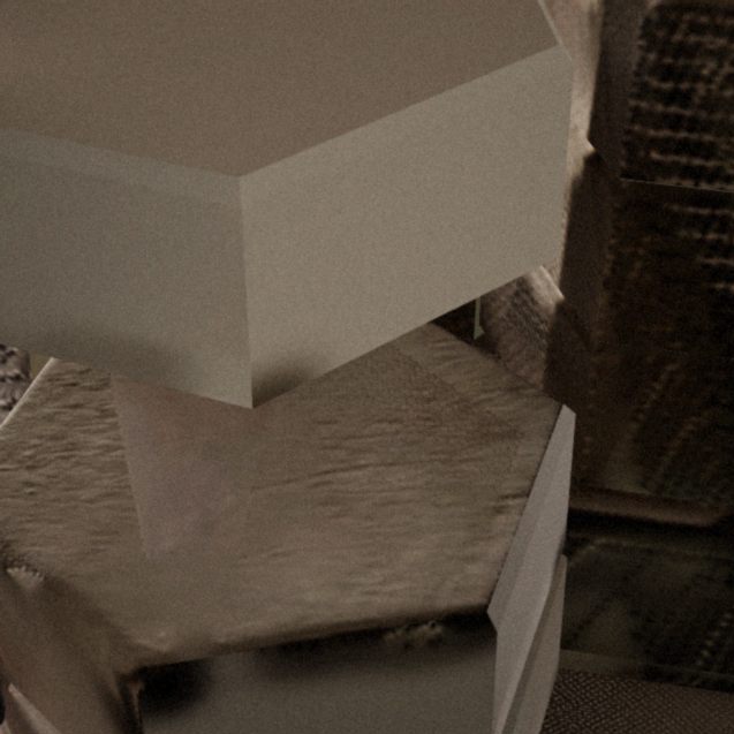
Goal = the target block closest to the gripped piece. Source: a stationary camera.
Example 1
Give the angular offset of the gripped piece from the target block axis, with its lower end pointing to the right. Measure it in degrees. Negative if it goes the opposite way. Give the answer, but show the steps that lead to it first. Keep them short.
Lower end at [217, 186]
50 mm back along its center line: [208, 47]
If it were straight, that would be at [207, 46]
The difference has a component of 0.6 px to the right
At about 3.3 px/mm, that's 0.6 / 3.3 = 0.2 mm
Its upper end leans asin(0.2 / 50) = 0° that way
So: 0
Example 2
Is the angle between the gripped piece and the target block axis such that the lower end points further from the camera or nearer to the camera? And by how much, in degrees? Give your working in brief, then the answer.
If it were straight, the gripped piece would be seen about 58° from end-on
It's seen about 57° from end-on
Its upper end leans 58 - 57 = 1° nearer to the camera, so its lower end points further from the camera
So: Further, 1 degree
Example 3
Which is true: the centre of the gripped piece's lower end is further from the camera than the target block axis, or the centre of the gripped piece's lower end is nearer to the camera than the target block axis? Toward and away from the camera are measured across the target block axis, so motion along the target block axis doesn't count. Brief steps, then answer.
Lower end at [217, 186], target block at [265, 446]
Gap along the axis ≈ 102.1 mm
Pushed straight on, it lands at [233, 430]
Its miss has a component of 17.9 px further from the camera
Scale that way ≈ 1.82 px/mm
Offset = 17.9 / 1.82 = 9.8 mm
So: Further
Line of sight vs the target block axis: 50 degrees
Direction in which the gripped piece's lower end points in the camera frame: [0.00, 0.78, 0.63]
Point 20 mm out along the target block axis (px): [263, 402]
